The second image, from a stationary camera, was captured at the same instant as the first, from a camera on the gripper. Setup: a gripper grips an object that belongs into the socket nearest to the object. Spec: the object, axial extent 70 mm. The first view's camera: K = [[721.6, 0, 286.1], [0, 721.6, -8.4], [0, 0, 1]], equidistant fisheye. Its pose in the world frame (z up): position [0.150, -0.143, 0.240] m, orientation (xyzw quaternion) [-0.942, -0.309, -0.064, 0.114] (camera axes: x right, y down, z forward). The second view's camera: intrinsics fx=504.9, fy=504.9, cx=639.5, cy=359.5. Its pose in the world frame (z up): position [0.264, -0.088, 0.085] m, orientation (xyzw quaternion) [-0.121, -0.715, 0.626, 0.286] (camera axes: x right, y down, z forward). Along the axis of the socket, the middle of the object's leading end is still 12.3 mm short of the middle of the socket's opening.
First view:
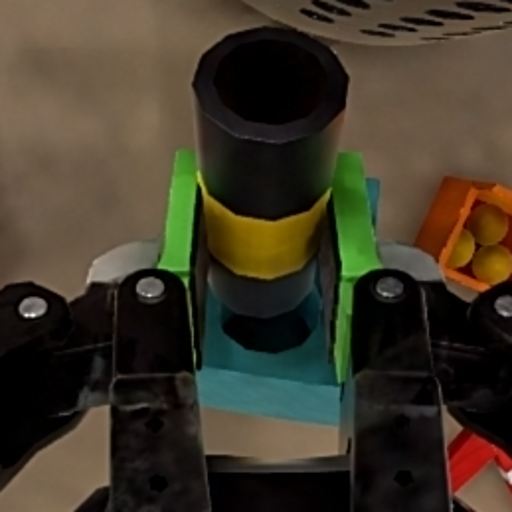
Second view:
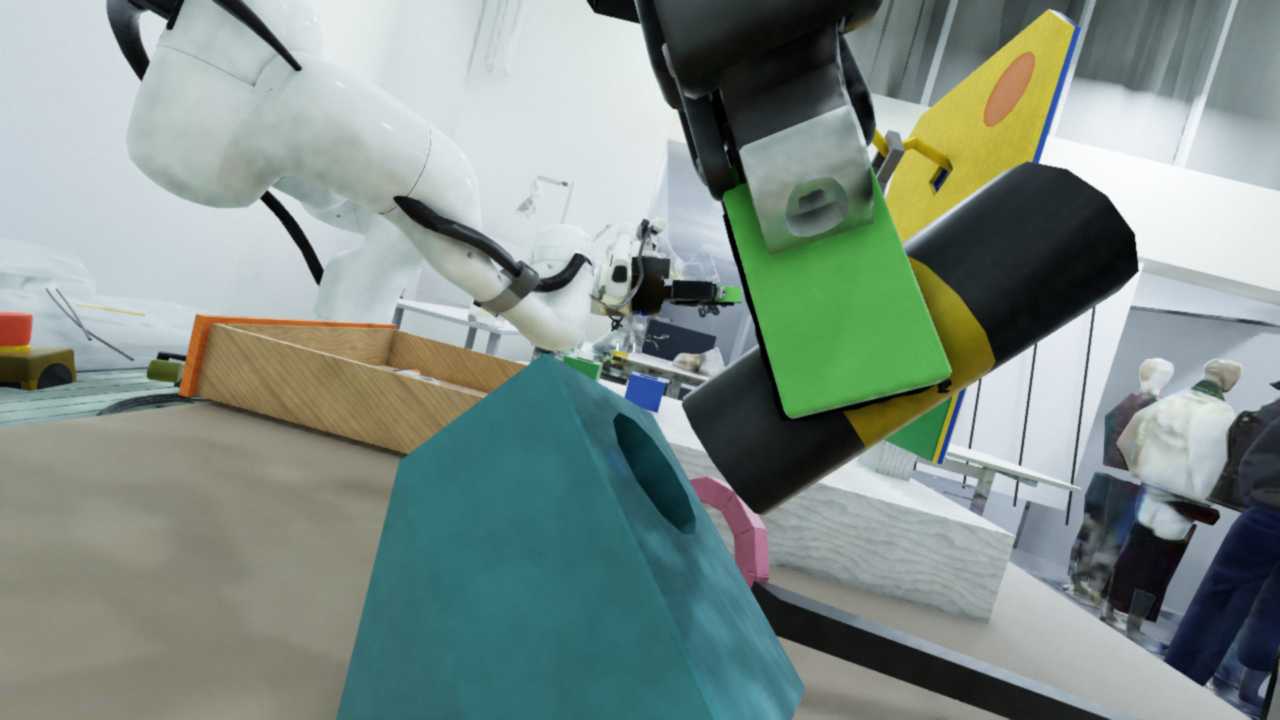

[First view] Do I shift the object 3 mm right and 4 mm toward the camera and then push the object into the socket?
Yes. It's already straight, so go ahead.
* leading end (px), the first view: (260,269)
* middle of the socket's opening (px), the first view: (268,304)
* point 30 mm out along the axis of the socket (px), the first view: (272,249)
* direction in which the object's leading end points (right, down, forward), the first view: [-0.05, 0.75, 0.66]
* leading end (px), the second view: (721,454)
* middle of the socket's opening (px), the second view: (655,471)
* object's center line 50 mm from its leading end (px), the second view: (954,298)
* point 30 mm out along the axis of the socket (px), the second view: (786,384)
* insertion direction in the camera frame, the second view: [-0.80, 0.57, 0.17]
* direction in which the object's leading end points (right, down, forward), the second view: [-0.80, 0.58, 0.17]
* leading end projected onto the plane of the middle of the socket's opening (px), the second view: (669,488)
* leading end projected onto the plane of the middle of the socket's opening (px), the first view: (259,291)
